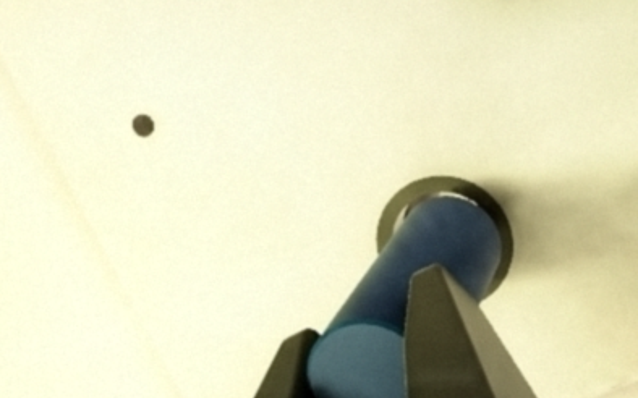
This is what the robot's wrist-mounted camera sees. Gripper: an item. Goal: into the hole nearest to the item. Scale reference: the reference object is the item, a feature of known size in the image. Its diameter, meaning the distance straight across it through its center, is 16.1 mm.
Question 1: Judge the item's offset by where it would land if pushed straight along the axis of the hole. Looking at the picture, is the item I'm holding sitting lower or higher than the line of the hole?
higher

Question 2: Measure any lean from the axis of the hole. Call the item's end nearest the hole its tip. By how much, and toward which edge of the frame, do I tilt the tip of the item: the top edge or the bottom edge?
4° toward the bottom edge

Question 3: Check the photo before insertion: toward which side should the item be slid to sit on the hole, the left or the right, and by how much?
The left, 2.2 mm

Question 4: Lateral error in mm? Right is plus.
2.2 mm

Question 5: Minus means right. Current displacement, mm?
-2.2 mm
